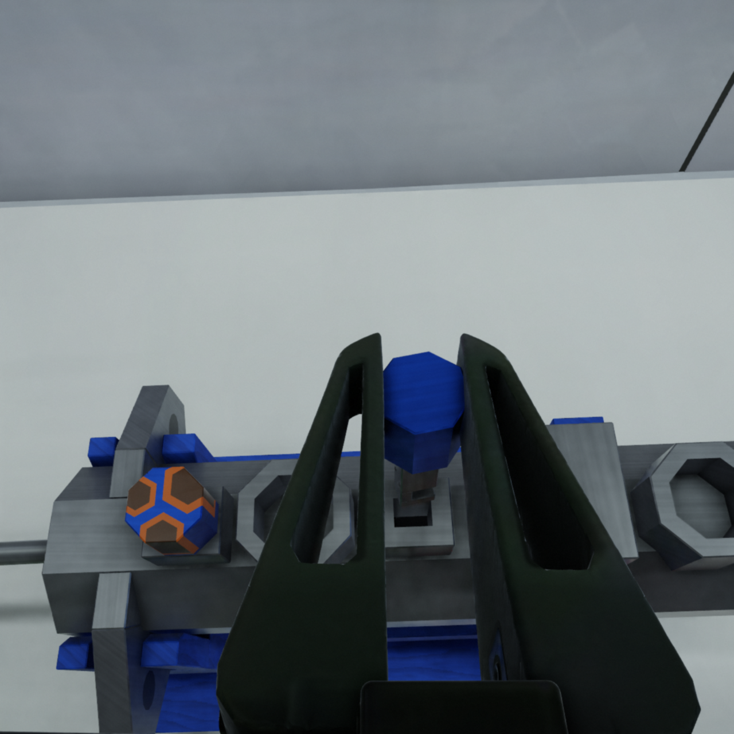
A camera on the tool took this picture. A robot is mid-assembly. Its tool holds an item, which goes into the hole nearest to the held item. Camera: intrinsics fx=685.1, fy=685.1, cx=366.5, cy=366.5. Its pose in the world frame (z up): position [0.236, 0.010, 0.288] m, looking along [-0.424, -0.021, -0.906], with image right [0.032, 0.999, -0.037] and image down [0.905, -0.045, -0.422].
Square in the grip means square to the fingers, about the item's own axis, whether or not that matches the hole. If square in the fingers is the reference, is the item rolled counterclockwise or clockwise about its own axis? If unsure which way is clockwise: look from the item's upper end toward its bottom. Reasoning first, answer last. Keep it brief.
Across its bottom, its midline runs from [397, 495] to [431, 487]
Square in the fingers, that would run from [396, 491] to [432, 491]
So it's rolled about 13° counterclockwise
So: Counterclockwise

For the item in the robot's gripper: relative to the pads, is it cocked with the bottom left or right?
Right

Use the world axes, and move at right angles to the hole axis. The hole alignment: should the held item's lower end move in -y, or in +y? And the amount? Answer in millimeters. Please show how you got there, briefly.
Move right ≈ -0.4 mm, along [0.03, 1.00, 0.00]
Move down in the image ≈ 3.3 mm, along [1.00, -0.03, 0.00]
y: -0.4 × 1.0 + 3.3 × -0.03 = -0.5 mm
So: 0.5 mm -y

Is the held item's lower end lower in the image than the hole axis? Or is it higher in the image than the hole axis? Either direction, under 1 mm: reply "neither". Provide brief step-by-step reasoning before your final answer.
Bottom at [414, 491], hole at [412, 511]
Gap along the axis ≈ 5.8 mm
Pushed straight in, it lands at [413, 497]
Its miss has a component of 14.1 px up in the image
Scale that way ≈ 4.31 px/mm
Offset = 14.1 / 4.31 = 3.3 mm
So: Higher

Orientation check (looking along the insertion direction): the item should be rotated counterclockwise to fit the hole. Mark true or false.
False

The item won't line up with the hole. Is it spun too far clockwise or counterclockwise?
It's spun 10° too far counterclockwise.

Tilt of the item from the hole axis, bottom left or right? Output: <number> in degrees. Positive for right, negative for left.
-1

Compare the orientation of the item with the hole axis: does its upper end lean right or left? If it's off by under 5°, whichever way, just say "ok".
ok

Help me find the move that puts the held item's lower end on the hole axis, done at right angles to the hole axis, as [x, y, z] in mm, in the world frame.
[3.2, -0.5, 0.0]

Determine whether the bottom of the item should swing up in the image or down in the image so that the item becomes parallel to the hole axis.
Up

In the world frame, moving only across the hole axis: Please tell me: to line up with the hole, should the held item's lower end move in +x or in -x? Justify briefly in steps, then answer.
Move right ≈ -0.4 mm, along [0.03, 1.00, 0.00]
Move down in the image ≈ 3.3 mm, along [1.00, -0.03, 0.00]
x: -0.4 × 0.03 + 3.3 × 1.0 = 3.3 mm
So: +x

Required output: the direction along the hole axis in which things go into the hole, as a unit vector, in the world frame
[0.00, 0.00, -1.00]

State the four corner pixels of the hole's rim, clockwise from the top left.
[392, 498], [430, 496], [432, 526], [394, 527]

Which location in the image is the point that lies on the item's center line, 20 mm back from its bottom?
[417, 449]

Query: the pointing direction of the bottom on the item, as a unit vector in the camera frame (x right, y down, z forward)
[0.03, 0.56, 0.83]

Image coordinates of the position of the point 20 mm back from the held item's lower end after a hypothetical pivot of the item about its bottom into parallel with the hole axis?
[417, 465]
